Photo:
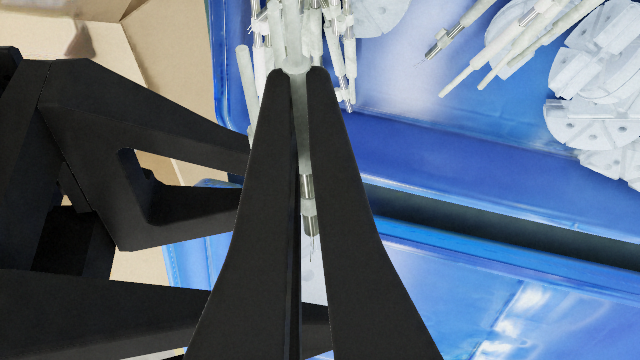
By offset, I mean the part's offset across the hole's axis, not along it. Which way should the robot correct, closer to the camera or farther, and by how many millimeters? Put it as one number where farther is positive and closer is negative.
+2.8 mm
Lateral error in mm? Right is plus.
1.7 mm
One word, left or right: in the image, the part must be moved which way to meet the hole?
left
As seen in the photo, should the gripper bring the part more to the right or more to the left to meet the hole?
It should bring it more to the left.
